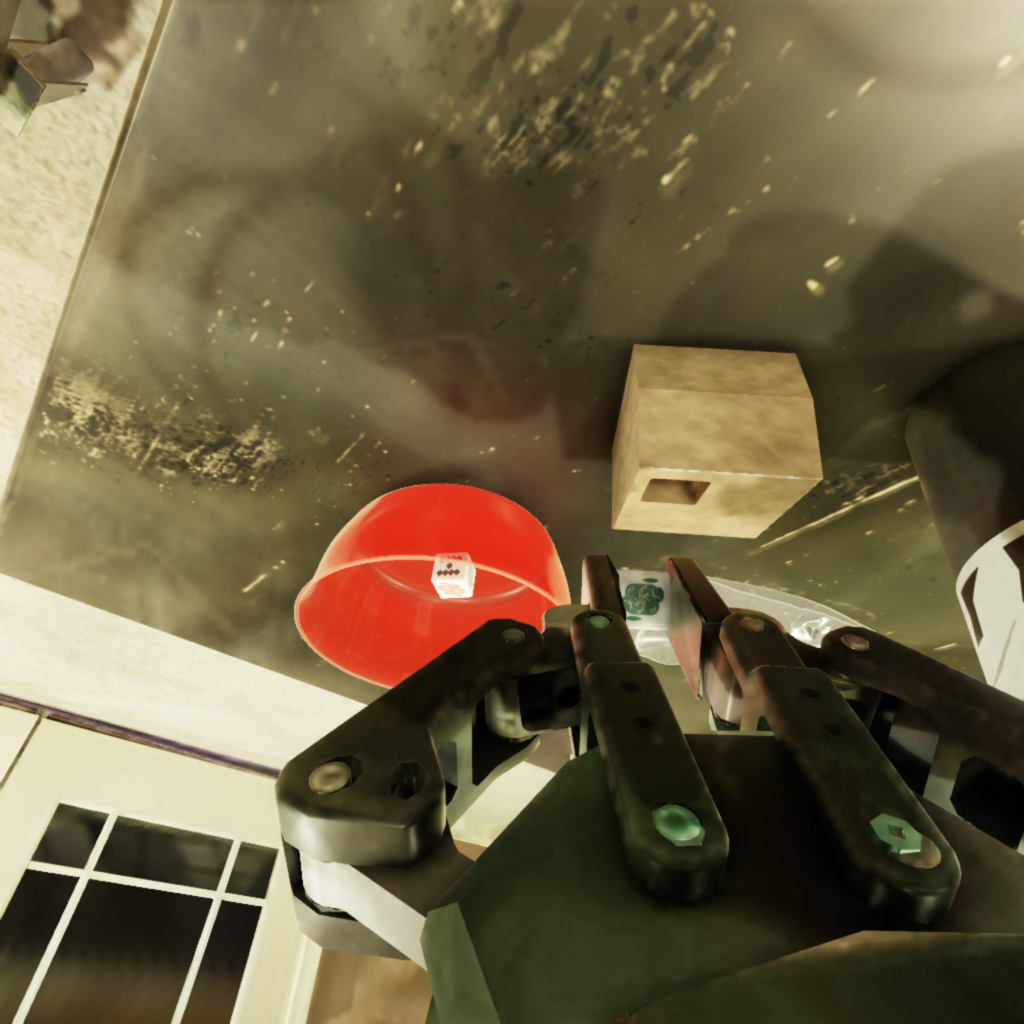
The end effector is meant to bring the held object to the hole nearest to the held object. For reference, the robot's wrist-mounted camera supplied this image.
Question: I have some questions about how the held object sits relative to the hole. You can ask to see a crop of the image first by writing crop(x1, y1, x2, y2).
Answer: crop(560, 430, 800, 670)
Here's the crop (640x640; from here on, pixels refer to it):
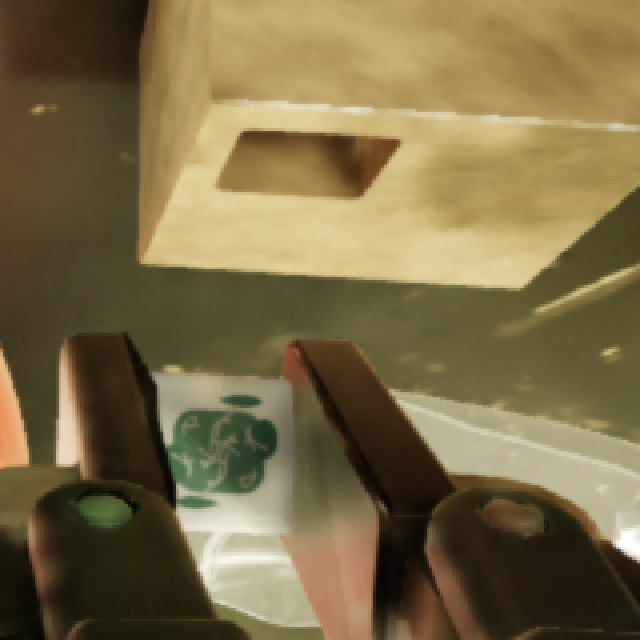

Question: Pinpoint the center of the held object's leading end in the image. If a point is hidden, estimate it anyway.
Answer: (204, 381)

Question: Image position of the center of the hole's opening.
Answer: (304, 165)

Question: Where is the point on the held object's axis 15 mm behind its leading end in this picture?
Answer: (202, 522)

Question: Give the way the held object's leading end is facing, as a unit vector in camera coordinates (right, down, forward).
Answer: [0.05, -0.98, 0.19]

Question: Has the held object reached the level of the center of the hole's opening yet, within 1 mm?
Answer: No

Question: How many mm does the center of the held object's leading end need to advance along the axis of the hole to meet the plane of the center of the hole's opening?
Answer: 26.3 mm

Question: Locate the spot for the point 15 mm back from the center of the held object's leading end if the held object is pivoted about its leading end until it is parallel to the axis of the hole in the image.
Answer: (205, 519)

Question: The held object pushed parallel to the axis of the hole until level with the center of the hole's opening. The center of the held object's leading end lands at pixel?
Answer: (203, 157)

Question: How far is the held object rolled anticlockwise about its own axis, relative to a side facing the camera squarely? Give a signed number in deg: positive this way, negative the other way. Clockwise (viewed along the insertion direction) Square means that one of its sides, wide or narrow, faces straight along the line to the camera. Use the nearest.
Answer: -11

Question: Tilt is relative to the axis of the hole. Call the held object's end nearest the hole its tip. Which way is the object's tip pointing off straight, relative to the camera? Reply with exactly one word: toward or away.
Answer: toward

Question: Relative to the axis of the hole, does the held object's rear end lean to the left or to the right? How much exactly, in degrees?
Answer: Left, 1 degree

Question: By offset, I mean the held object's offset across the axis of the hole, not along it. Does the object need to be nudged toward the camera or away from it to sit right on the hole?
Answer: Away from it

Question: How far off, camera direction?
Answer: 2.9 mm too close to the camera.

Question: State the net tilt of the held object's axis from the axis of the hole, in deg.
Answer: 11 degrees
